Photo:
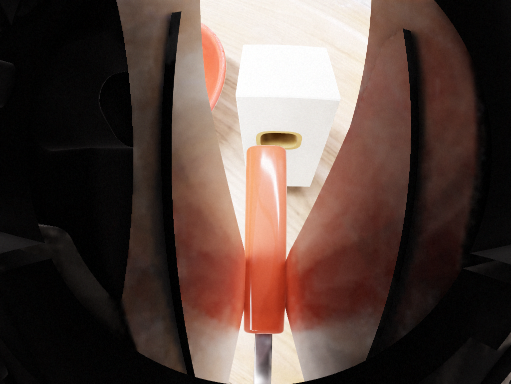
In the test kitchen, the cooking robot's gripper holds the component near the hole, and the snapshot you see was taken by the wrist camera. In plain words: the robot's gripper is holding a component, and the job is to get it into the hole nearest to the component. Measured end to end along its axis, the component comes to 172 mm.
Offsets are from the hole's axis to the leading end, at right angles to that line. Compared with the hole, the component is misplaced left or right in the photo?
Left

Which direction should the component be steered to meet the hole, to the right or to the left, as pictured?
It should be steered to the right.

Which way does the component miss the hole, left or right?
left

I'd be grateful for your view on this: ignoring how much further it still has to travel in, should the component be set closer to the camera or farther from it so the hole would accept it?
farther

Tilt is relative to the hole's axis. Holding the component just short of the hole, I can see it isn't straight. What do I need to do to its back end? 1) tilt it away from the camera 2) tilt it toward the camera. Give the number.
1

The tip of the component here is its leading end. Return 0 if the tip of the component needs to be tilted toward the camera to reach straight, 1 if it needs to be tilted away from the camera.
0

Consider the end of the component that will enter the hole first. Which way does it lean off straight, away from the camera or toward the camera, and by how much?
Away from the camera, 5°
